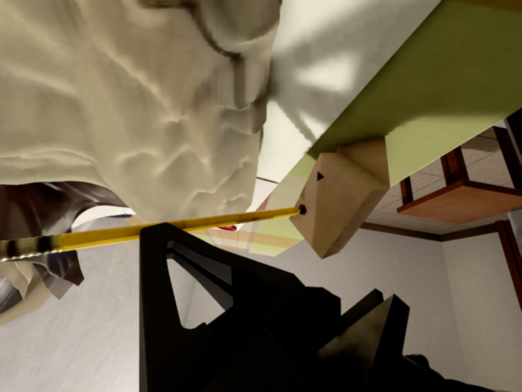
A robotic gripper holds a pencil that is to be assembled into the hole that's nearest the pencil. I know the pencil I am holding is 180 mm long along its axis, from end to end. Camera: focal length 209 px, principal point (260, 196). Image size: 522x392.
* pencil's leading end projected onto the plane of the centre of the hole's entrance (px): (300, 209)
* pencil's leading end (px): (299, 210)
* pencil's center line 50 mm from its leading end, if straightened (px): (253, 218)

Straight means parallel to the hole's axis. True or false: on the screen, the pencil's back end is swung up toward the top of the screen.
True

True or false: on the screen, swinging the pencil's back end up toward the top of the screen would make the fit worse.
True
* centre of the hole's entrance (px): (302, 209)
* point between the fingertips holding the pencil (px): (155, 230)

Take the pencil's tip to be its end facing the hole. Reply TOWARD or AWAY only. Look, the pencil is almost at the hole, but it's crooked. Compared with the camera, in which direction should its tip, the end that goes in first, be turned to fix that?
TOWARD
